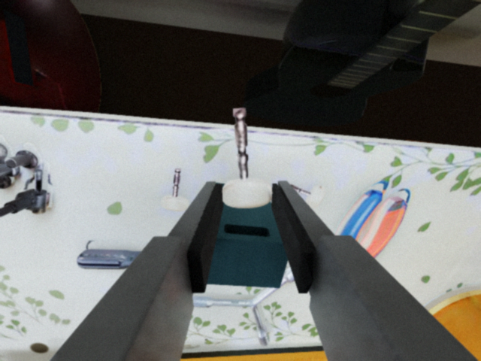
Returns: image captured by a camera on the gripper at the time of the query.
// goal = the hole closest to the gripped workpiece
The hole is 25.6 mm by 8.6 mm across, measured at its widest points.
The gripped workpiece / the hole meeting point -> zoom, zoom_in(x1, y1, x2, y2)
zoom_in(120, 90, 330, 300)
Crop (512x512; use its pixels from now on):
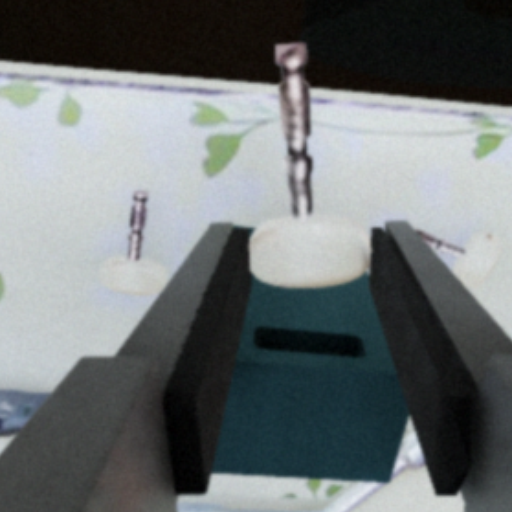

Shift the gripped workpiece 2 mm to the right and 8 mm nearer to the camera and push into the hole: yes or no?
No. That move goes the wrong way. Swing the gripped workpiece's back end 12° to the right and 3° further from the camera, pivoting on its leading end. Turn it 5° anticlockwise, as seen from its back end. Shift the gripped workpiece 2 mm to the right and 8 mm further from the camera. Then guide it straight in.

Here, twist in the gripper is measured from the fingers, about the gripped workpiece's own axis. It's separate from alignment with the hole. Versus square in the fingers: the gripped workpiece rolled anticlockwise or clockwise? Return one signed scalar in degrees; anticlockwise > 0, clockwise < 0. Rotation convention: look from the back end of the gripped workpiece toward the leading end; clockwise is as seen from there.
0

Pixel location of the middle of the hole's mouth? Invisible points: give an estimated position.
(309, 341)

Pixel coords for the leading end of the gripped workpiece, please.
(311, 282)

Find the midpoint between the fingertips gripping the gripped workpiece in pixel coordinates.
(309, 256)

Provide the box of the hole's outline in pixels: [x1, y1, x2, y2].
[253, 326, 368, 358]

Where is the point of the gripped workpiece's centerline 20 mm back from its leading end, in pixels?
(305, 185)

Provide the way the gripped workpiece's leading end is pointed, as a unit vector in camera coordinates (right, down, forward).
[0.07, 0.94, 0.34]

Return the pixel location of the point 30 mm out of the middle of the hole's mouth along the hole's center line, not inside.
(332, 219)

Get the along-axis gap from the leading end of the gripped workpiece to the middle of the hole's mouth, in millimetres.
19

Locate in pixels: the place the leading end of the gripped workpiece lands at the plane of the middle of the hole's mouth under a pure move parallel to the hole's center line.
(297, 362)
